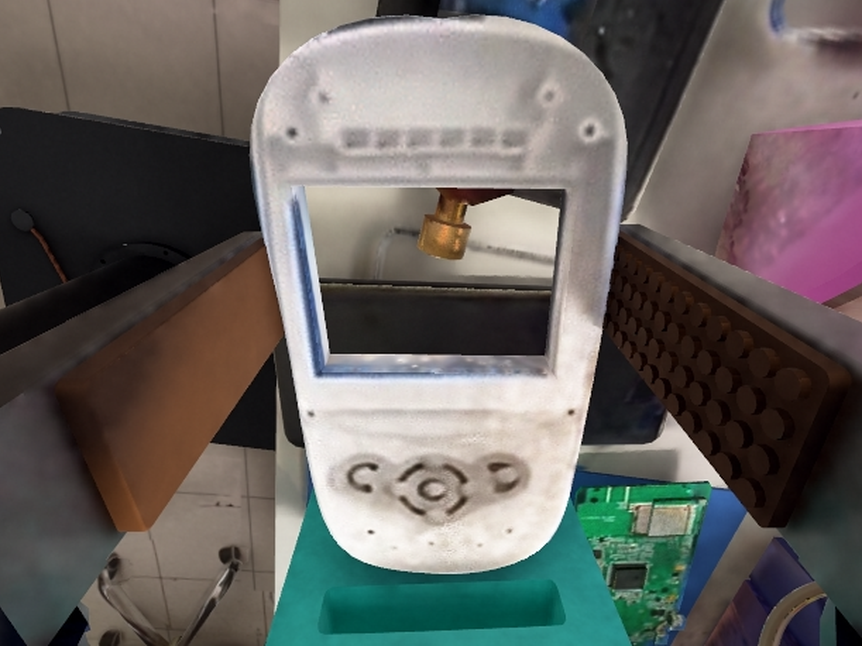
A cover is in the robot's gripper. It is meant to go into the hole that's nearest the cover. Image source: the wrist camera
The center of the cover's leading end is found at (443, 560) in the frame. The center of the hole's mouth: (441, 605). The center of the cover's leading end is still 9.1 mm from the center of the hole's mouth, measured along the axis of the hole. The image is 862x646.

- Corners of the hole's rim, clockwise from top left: (325, 587), (554, 578), (569, 625), (315, 635)
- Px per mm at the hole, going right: 3.6
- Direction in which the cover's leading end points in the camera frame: [0.02, 0.92, 0.39]
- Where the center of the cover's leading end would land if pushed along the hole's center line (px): (444, 582)

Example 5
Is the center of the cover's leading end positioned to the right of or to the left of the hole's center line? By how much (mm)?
0.9 mm right

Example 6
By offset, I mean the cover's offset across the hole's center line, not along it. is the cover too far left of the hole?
no

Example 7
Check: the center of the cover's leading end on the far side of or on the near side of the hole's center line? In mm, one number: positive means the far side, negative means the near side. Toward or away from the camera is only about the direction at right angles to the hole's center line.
+6.7

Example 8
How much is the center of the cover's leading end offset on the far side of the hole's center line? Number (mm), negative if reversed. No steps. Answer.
+6.7

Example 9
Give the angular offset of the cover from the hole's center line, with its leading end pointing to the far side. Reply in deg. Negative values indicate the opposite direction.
+1

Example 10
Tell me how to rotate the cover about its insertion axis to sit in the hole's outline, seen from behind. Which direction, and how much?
Counterclockwise, 2 degrees

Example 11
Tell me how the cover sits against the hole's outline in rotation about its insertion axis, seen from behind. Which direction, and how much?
Clockwise, 2 degrees
